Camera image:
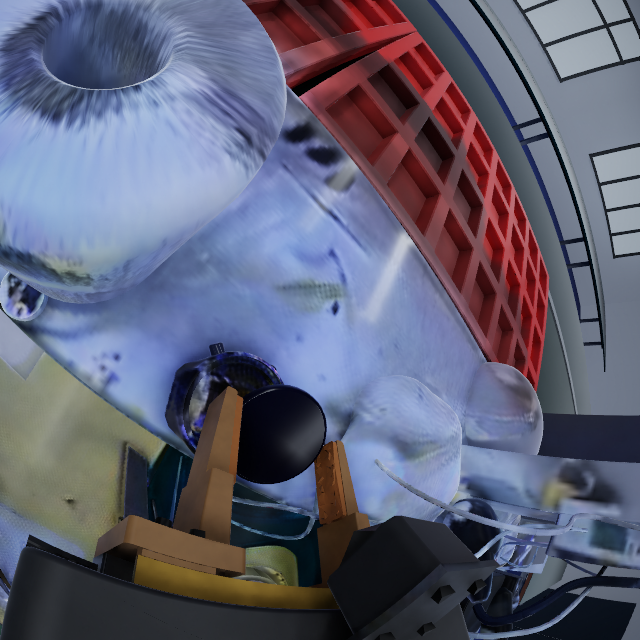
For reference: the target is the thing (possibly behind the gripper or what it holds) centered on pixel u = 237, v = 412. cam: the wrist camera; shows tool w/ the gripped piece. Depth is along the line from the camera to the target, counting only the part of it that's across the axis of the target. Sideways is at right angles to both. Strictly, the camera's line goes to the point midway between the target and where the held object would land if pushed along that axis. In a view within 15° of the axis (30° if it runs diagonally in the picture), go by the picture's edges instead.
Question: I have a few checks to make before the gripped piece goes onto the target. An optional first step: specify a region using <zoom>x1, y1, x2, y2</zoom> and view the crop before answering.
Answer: <zoom>90, 260, 380, 550</zoom>
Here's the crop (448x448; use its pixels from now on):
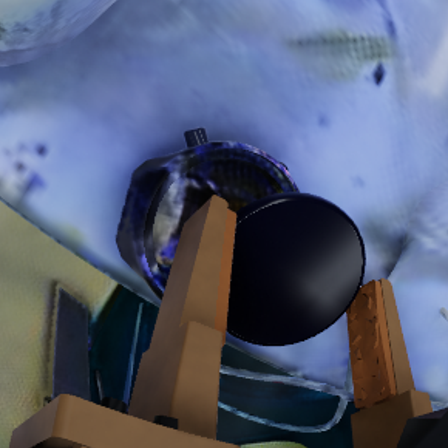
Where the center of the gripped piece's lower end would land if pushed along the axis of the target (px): [270, 265]
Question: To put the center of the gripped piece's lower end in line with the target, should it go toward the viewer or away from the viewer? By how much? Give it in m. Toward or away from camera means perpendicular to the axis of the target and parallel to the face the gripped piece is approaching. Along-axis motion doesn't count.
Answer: Toward, 0.0157 m
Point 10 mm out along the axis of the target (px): [244, 242]
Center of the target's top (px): [227, 235]
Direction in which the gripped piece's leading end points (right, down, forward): [-0.44, -0.14, 0.89]
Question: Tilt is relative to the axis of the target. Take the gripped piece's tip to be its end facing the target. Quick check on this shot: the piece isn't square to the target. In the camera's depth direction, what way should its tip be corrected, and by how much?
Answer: Toward the camera, 4°
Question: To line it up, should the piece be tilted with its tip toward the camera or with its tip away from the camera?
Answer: Tilt it 4° with its tip toward the camera.
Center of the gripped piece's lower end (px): [285, 272]
